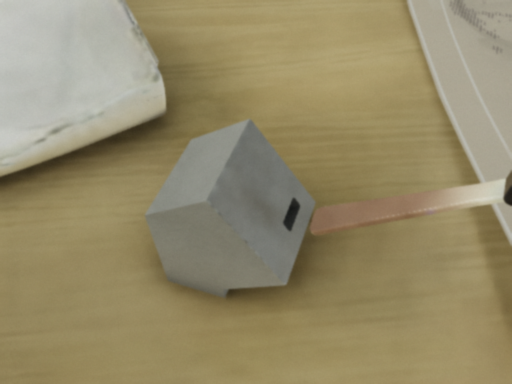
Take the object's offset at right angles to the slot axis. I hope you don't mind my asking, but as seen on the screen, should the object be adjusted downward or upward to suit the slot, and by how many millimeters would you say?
Upward, 4.4 mm
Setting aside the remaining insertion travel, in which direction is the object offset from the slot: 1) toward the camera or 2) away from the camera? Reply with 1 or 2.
1
